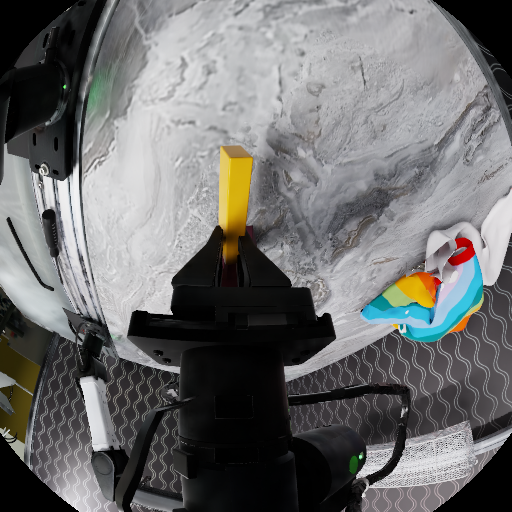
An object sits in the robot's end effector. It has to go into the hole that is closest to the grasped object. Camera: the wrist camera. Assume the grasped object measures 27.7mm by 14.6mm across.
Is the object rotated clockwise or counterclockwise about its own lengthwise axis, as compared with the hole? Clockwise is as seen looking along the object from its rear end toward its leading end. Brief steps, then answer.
Across its leading end, its midline runs from (221, 254) to (238, 251)
Matched to the hole, that would run from (221, 252) to (238, 253)
So it's rolled about 18° counterclockwise
Answer: counterclockwise
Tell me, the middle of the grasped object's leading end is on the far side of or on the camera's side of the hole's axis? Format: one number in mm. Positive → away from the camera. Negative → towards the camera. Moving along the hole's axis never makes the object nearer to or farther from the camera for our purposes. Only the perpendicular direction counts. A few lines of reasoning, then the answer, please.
Leading end at (230, 253), hole at (233, 265)
Gap along the axis ≈ 15.2 mm
Pushed straight in, it lands at (234, 264)
Its miss has a component of 0.4 px away from the camera
Scale that way ≈ 0.78 px/mm
Offset = 0.4 / 0.78 = 0.5 mm
Answer: 0.5
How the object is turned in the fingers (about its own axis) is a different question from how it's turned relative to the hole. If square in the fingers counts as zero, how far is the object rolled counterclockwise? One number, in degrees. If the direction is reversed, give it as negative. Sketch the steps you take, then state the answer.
Across its leading end, its midline runs from (221, 254) to (238, 251)
Square in the fingers, that would run from (221, 252) to (238, 253)
So it's rolled about 15° counterclockwise
Answer: 15
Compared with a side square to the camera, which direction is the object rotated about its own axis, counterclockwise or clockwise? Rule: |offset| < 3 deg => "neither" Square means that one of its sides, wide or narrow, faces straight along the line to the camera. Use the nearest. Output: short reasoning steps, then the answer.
Across its leading end, its midline runs from (221, 254) to (238, 251)
Square to the camera, that would run from (221, 252) to (238, 253)
So it's rolled about 16° counterclockwise
Answer: counterclockwise
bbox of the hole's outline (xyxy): [222, 251, 244, 280]
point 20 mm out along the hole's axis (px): (228, 249)
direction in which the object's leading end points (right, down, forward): [-0.11, 0.71, 0.70]
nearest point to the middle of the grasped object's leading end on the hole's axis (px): (229, 253)
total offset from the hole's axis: 0.7 mm
